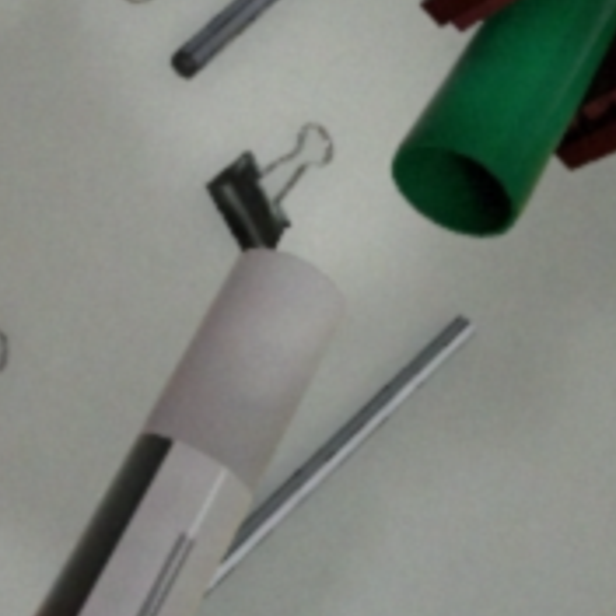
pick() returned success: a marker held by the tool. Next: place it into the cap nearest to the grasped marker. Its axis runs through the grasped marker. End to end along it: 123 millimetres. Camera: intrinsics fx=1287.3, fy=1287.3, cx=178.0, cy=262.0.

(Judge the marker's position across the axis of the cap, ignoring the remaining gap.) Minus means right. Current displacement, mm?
9.8 mm
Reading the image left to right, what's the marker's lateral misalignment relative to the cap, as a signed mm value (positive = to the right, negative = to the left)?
-9.8 mm
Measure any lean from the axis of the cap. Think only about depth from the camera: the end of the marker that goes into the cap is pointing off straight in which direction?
Toward the camera
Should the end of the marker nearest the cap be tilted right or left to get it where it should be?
right
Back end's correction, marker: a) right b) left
b
